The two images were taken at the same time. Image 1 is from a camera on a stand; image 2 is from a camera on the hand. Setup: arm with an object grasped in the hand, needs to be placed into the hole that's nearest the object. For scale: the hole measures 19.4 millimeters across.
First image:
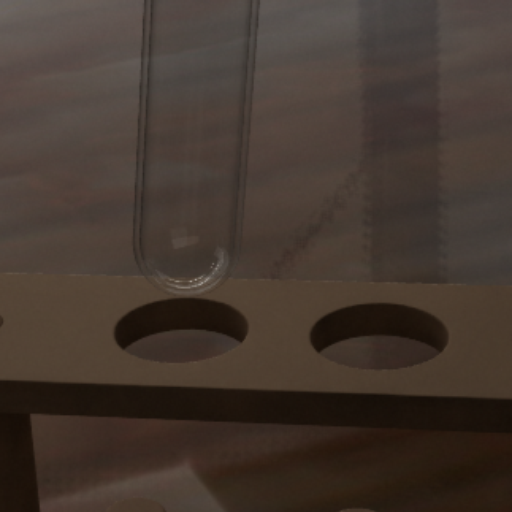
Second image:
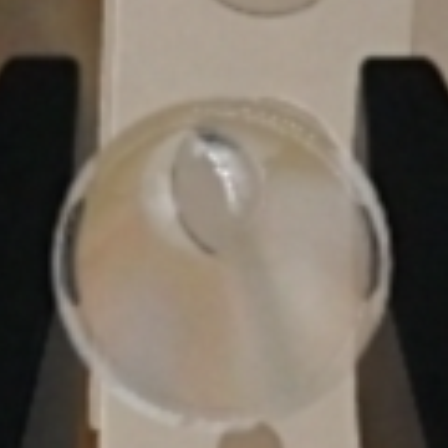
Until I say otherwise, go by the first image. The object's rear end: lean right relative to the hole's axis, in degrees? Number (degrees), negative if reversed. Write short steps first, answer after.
Leading end at (183, 291)
30 mm back along its center line: (195, 102)
If it were straight, that would be at (172, 104)
The difference has a component of 23.0 px right
At about 7.05 px/mm, that's 23.0 / 7.05 = 3.3 mm
Its rear end leans asin(3.3 / 30) = 6° that way, so its leading end points left
Final answer: +6
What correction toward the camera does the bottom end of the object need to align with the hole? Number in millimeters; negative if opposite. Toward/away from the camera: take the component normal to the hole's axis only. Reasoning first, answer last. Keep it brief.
Leading end at (183, 291), hole at (181, 329)
Gap along the axis ≈ 2.8 mm
Pushed straight in, it lands at (184, 308)
Its miss has a component of 20.6 px away from the camera
Scale that way ≈ 3.17 px/mm
Offset = 20.6 / 3.17 = 6.5 mm
Final answer: +6.5
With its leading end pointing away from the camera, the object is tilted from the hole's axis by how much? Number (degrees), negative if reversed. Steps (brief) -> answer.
Leading end at (183, 291)
30 mm back along its center line: (195, 102)
If it were straight, that would be at (172, 104)
The difference has a component of 1.5 px away from the camera
At about 2.6 px/mm, that's 1.5 / 2.6 = 0.6 mm
Its rear end leans asin(0.6 / 30) = 1° that way, so its leading end points toward the camera
Final answer: -1
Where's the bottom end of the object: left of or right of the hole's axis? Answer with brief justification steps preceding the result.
Leading end at (183, 291), hole at (181, 329)
Gap along the axis ≈ 2.8 mm
Pushed straight in, it lands at (184, 308)
Its miss has a component of 4.9 px right
Scale that way ≈ 6.75 px/mm
Offset = 4.9 / 6.75 = 0.7 mm
Final answer: right
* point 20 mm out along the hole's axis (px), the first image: (173, 205)
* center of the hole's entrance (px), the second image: (260, 183)
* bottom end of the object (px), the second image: (203, 189)
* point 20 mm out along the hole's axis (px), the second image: (271, 206)
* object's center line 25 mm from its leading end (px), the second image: (204, 194)
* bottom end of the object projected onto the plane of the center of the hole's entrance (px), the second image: (202, 186)
